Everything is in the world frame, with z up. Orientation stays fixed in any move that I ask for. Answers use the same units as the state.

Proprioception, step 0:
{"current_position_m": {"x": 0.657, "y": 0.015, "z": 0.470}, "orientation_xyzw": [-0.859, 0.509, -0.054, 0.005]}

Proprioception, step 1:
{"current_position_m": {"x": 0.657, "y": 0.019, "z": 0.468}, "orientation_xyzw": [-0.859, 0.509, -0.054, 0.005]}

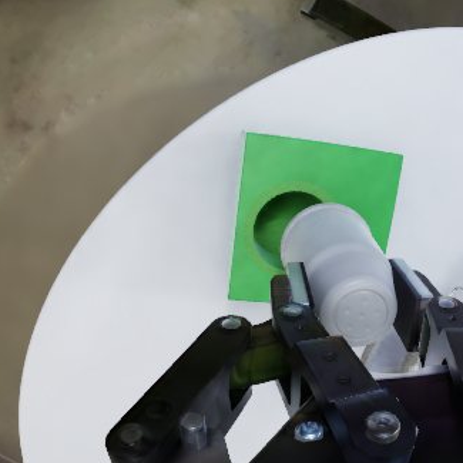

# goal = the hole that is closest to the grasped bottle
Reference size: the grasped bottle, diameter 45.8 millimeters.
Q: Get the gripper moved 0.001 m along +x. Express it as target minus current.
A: {"x": 0.001, "y": 0.000, "z": 0.000}
